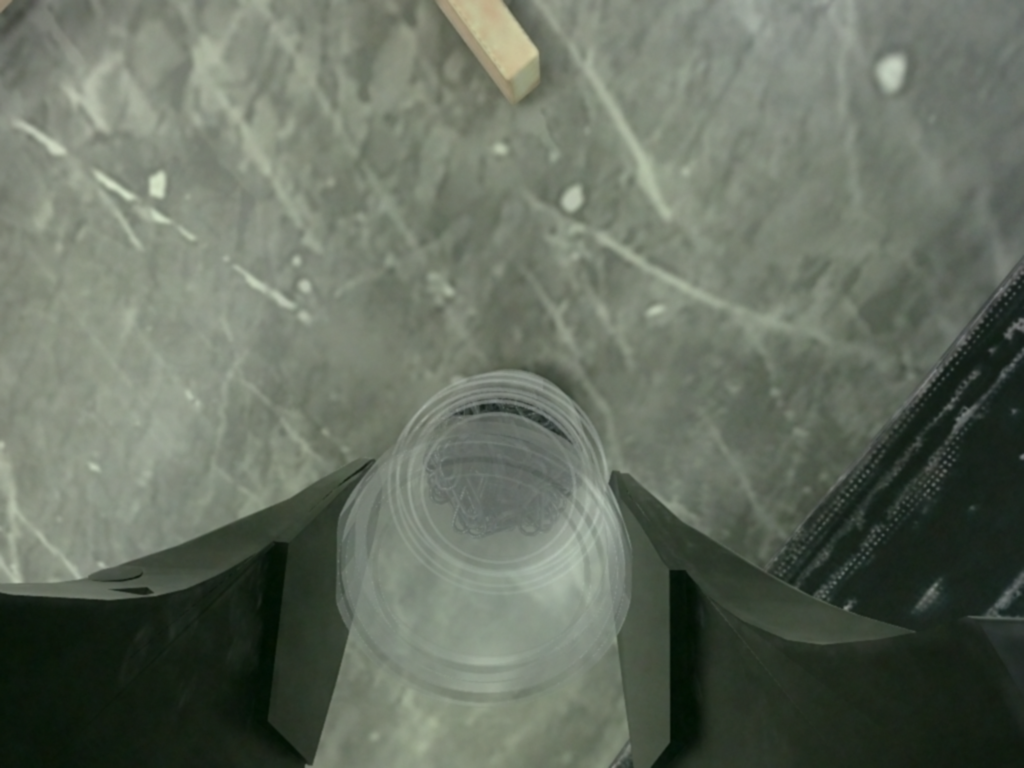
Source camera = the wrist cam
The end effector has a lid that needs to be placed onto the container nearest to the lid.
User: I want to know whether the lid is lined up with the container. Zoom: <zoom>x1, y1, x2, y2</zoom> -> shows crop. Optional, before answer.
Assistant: <zoom>210, 258, 720, 768</zoom>
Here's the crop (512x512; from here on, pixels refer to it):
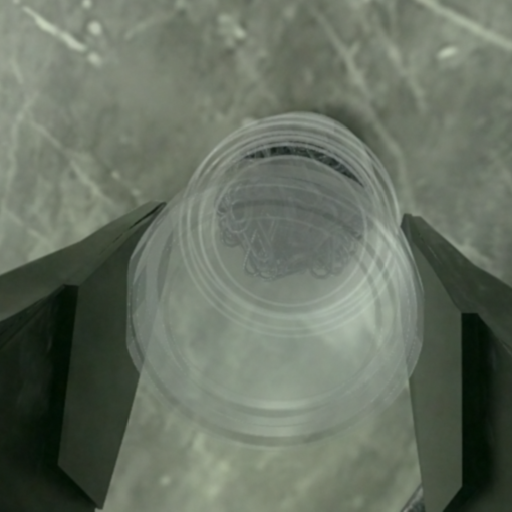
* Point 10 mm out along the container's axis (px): (285, 245)
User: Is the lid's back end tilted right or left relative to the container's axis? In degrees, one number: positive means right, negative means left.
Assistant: 1
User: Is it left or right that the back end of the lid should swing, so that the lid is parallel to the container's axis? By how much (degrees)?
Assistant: Left, 1 degree
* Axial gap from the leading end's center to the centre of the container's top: 32.3 mm
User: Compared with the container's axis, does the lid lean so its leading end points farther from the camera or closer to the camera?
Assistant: Closer
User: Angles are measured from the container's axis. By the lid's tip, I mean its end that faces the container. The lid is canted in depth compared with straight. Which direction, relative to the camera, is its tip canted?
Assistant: Toward the camera
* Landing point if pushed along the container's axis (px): (287, 240)
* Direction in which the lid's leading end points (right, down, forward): [0.04, -0.21, 0.98]
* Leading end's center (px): (276, 291)
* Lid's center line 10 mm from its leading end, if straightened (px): (271, 312)
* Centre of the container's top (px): (288, 233)
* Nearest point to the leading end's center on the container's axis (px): (277, 281)
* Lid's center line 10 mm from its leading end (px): (272, 315)
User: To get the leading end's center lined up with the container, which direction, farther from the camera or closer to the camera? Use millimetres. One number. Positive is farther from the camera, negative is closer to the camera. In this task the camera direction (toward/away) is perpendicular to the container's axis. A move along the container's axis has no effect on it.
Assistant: -2.1
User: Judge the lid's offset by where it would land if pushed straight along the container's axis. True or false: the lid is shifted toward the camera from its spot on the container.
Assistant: False
